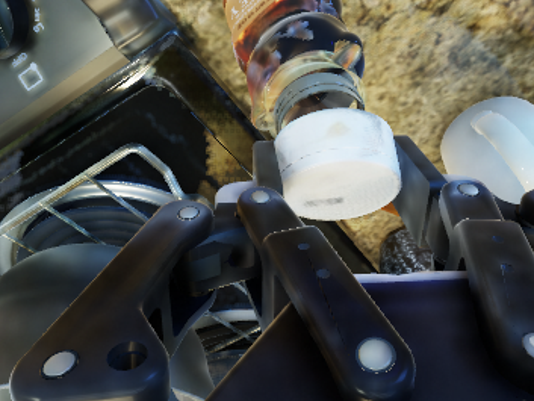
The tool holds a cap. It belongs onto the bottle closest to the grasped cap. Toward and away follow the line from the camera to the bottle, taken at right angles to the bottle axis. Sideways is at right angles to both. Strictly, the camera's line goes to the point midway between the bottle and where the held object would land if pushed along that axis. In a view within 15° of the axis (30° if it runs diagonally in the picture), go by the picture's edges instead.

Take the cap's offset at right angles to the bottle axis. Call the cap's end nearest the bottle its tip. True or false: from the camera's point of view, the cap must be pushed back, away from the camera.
True
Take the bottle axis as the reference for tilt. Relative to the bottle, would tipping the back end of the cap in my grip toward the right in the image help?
Yes
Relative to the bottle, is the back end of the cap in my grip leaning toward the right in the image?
No
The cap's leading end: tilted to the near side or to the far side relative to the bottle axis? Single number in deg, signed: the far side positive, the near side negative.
-13
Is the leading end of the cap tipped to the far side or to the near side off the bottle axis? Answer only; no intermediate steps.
Near side
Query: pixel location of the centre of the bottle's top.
x=322, y=127
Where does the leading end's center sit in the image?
x=331, y=145
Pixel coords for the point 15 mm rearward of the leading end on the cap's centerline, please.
x=337, y=182
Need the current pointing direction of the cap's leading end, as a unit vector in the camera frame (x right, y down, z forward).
[-0.03, -0.80, 0.60]
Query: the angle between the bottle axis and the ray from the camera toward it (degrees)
40 degrees
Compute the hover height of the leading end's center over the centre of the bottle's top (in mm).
14.4 mm
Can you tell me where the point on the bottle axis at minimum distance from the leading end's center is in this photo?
x=332, y=151
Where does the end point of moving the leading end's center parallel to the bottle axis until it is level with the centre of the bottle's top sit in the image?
x=322, y=120
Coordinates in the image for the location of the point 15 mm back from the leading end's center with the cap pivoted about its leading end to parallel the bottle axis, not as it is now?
x=342, y=174
